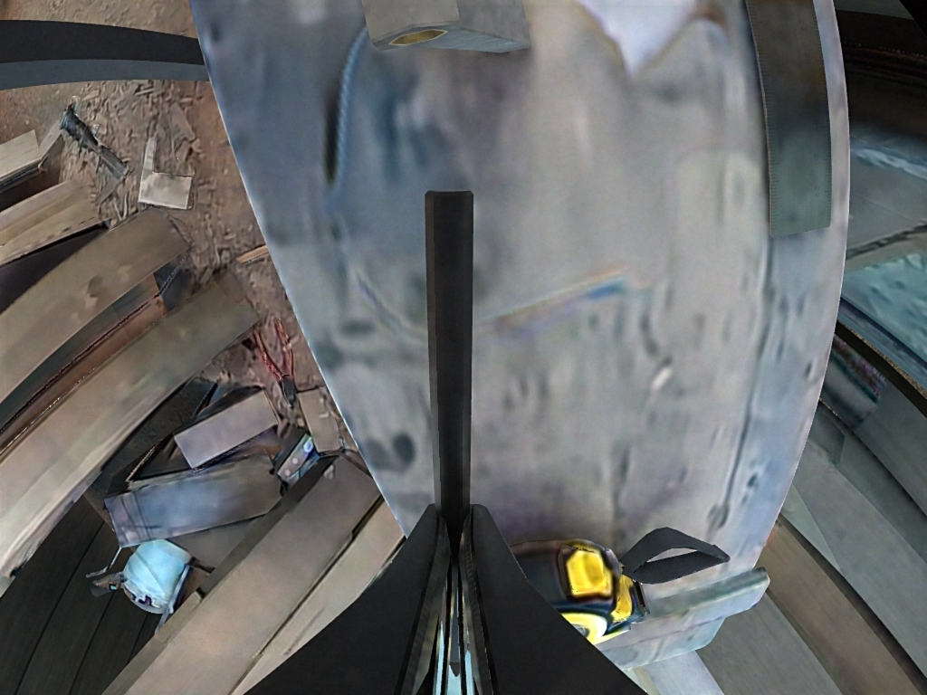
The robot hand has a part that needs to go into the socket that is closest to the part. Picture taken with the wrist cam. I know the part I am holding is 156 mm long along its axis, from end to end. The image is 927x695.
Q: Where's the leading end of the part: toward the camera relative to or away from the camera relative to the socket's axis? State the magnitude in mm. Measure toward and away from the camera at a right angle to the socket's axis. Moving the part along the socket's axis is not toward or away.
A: Toward, 5 mm

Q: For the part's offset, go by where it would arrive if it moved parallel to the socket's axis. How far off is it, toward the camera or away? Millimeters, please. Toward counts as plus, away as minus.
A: +5 mm
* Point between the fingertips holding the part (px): [453, 526]
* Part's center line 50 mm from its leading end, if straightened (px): [499, 440]

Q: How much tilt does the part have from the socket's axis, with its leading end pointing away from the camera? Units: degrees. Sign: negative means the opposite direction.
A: 5

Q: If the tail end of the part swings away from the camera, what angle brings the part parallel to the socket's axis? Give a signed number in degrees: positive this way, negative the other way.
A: 5
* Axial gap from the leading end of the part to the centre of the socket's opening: 25 mm
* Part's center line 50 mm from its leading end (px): [452, 460]
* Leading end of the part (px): [449, 190]

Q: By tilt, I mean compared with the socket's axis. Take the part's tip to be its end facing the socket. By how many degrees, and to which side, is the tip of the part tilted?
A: 11° to the right

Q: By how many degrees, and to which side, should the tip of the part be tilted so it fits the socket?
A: 11° to the left
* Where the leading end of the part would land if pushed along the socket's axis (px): [415, 31]
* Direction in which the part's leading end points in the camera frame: [0.00, -0.91, -0.41]
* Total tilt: 12 degrees
